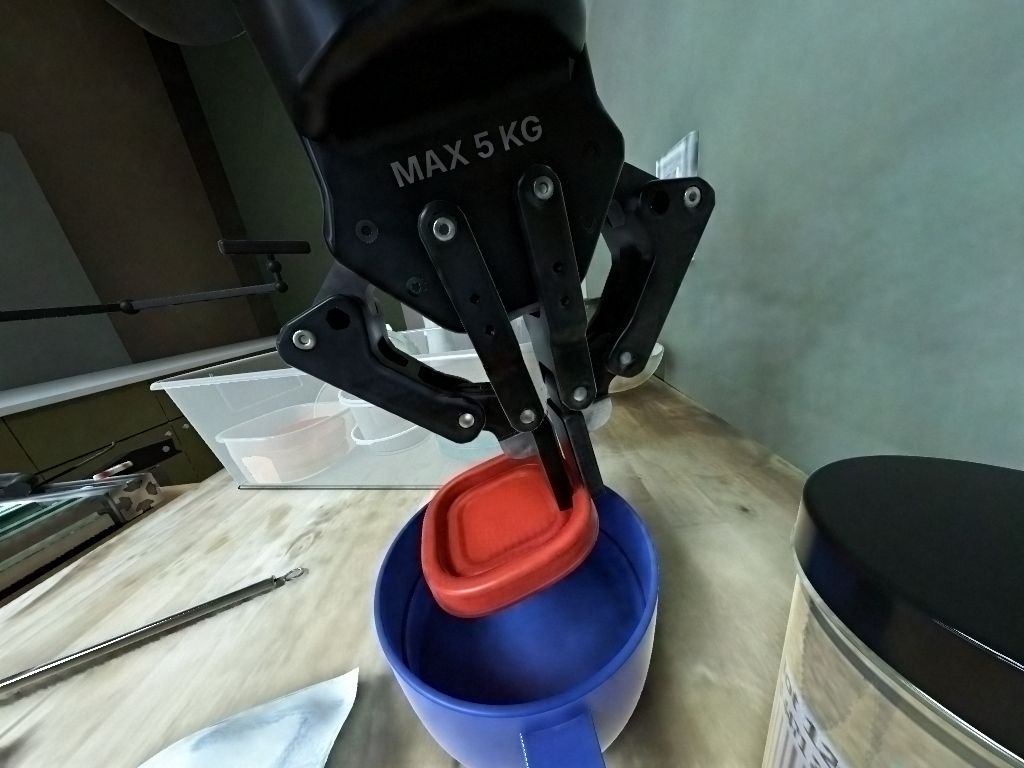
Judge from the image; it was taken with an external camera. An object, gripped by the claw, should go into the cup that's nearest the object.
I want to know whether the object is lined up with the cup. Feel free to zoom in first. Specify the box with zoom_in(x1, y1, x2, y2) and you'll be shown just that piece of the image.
zoom_in(240, 278, 730, 768)
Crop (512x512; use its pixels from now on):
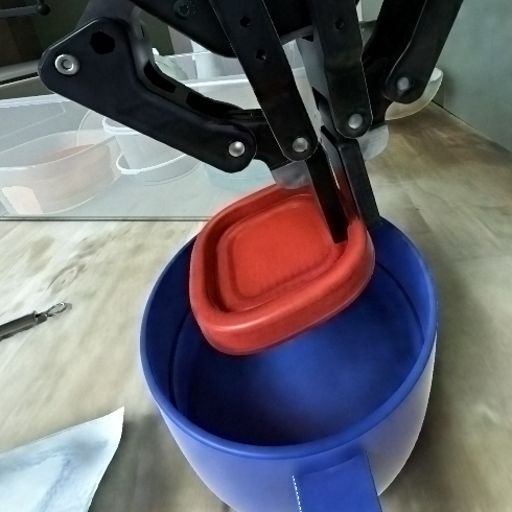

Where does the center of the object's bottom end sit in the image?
[282, 248]

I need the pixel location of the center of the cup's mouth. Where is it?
[285, 274]

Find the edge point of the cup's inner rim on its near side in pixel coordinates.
[313, 441]

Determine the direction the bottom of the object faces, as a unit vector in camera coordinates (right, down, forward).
[0.33, 0.88, 0.34]

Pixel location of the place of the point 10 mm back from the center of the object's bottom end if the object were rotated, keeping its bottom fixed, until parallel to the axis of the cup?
[278, 227]

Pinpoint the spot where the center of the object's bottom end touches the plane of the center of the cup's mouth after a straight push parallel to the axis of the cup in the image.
[284, 263]

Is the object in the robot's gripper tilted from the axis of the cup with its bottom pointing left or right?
Right

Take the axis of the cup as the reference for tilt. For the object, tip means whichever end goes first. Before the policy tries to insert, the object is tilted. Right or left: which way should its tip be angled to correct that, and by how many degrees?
Left, 12 degrees

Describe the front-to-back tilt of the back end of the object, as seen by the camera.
Leaning toward the camera

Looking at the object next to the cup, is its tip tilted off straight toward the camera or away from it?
Its tip is tilted off away from the camera.

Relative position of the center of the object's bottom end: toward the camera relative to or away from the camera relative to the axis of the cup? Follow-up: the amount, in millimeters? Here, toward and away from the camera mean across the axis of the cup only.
Away, 5.2 mm
